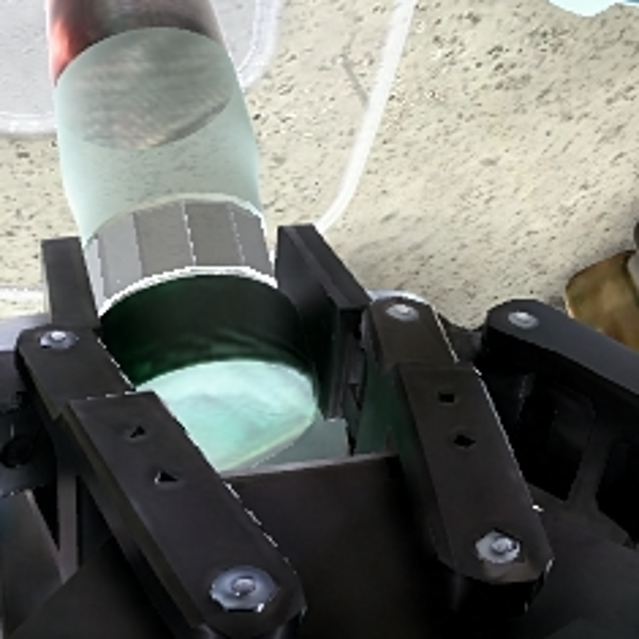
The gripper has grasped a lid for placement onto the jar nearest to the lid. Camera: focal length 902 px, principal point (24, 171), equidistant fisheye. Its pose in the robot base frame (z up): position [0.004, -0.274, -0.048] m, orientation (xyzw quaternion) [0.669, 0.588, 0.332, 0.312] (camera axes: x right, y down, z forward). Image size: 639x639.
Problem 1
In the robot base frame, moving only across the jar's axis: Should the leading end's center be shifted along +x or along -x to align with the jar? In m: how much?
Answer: +x, 0.003 m
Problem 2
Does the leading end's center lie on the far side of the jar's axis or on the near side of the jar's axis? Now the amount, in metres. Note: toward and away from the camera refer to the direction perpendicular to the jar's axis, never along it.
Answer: near side, 0.003 m
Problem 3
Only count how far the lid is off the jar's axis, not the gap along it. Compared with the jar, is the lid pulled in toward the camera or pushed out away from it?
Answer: Pulled in
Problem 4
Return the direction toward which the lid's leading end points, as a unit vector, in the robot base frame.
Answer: [0.21, 0.02, -0.98]
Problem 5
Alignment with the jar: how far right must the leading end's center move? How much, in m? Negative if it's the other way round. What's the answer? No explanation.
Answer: 0.000
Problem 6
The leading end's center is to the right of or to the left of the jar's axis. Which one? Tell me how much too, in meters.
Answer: 0.000 m
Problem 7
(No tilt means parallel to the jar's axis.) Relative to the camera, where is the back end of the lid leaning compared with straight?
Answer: Toward the camera
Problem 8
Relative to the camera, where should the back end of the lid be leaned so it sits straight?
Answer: Away from the camera
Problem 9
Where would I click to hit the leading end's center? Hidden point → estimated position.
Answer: (191, 347)
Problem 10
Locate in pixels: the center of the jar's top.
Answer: (187, 312)
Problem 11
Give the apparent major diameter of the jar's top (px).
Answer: 187 px
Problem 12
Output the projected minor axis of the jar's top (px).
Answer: 81 px
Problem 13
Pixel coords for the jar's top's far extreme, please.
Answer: (194, 349)
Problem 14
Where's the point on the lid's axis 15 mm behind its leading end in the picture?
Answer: (205, 415)
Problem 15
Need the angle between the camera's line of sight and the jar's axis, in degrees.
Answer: 65°
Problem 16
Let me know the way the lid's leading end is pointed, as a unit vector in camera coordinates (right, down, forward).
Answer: [-0.04, -0.67, 0.74]
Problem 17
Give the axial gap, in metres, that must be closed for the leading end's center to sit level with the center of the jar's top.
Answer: 0.008 m
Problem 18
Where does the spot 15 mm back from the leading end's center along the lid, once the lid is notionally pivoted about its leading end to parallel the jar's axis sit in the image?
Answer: (205, 423)
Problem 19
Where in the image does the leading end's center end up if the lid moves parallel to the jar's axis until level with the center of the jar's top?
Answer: (184, 306)
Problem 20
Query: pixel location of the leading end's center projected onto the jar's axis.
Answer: (195, 352)
